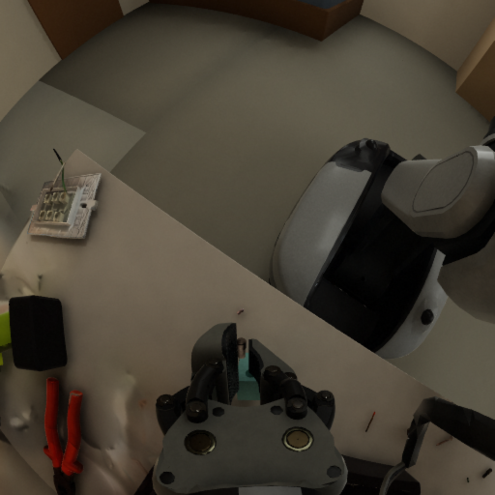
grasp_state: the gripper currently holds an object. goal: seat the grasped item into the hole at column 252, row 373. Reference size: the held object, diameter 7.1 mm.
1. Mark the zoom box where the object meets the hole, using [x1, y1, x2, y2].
[180, 300, 280, 400]
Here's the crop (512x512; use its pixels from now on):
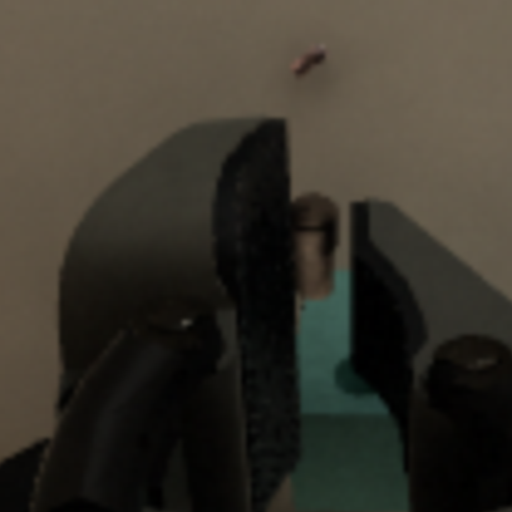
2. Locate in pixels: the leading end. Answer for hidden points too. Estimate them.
[314, 291]
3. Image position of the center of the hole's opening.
[368, 374]
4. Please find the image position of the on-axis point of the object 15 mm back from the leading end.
[312, 211]
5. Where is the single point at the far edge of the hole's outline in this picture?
[365, 351]
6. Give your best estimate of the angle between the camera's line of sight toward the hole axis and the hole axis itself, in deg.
47°
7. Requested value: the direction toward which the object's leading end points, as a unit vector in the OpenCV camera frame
[0.01, 0.97, 0.25]
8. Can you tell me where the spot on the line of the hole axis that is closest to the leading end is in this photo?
[361, 289]
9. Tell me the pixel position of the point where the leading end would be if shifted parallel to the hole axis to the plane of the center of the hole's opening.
[323, 376]
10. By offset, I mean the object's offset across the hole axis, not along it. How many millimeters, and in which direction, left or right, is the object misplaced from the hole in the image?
7.0 mm, left
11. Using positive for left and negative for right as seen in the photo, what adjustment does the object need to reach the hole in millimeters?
-7.0 mm
